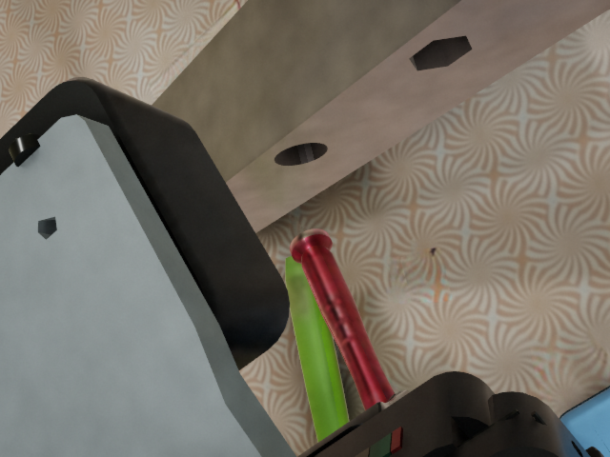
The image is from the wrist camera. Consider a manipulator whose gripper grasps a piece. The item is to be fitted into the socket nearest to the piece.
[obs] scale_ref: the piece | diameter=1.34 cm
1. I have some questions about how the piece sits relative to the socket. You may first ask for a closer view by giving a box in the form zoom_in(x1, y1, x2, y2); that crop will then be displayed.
zoom_in(130, 50, 430, 350)
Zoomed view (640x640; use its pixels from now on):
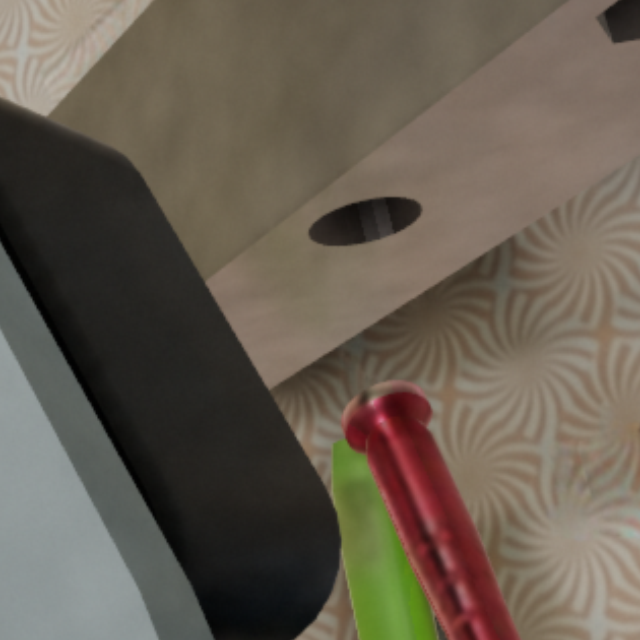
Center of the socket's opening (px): x=365, y=222
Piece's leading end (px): x=381, y=407
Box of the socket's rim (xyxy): [308, 196, 422, 246]
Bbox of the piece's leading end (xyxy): [338, 375, 424, 439]
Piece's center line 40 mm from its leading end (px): x=476, y=621
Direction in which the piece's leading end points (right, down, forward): [-0.31, -0.70, 0.65]
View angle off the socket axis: 69 degrees
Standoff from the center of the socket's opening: 29.9 mm
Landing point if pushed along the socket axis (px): x=338, y=224
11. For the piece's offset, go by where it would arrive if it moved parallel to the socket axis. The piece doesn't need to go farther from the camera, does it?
Yes, it does.
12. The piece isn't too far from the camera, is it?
No, it isn't.
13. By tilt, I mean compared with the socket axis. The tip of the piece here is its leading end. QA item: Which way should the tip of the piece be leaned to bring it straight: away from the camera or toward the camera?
The tip should be leaned 25° toward the camera.
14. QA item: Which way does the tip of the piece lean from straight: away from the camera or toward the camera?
The tip leans 25° away from the camera.
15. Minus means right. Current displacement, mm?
4.2 mm
